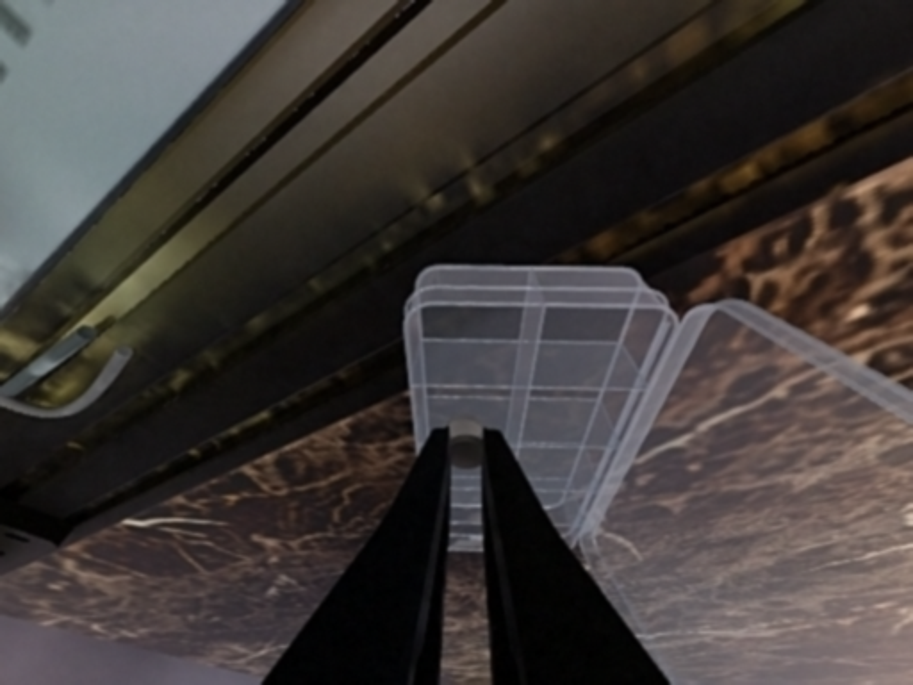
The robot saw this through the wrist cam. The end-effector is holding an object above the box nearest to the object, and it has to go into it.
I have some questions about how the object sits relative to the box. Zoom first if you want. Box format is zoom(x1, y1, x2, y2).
zoom(370, 320, 610, 560)
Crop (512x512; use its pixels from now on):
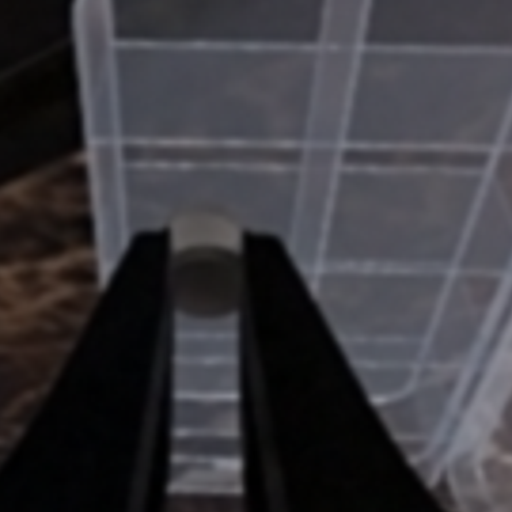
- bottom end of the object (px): (206, 267)
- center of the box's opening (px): (211, 209)
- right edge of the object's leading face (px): (250, 268)
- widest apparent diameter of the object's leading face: 87 px
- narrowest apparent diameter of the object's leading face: 59 px
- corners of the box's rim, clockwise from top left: (92, 142), (336, 147), (315, 268), (104, 263)
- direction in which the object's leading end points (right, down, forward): [0.04, -0.55, 0.83]
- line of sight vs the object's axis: 50°
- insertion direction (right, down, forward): [0.02, -0.61, 0.79]
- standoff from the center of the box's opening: 2.9 mm
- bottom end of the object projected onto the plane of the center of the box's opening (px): (206, 249)
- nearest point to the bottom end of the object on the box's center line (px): (211, 227)
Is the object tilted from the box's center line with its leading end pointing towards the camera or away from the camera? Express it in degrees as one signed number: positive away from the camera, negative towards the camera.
4
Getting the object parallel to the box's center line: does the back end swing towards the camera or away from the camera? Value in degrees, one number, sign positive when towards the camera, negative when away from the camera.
-4
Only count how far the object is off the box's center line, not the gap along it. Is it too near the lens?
No
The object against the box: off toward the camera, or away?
away
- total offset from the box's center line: 8.4 mm
